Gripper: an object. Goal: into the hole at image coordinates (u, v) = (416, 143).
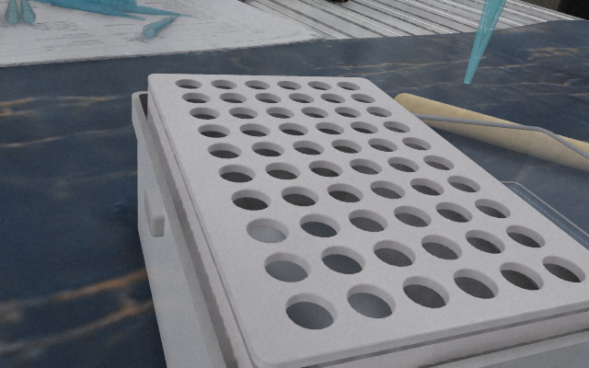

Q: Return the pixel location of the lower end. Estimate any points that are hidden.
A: [466, 82]
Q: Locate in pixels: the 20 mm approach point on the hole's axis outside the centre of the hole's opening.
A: [437, 71]
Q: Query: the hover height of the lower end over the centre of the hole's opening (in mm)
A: 19.6
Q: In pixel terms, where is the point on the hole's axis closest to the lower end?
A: [437, 73]
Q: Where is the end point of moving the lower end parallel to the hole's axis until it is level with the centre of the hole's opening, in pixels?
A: [443, 153]
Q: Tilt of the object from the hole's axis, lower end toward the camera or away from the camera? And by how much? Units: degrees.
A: 2° away
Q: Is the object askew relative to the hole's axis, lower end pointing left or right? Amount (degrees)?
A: 1° left
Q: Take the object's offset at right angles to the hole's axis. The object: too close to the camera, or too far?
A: Too close
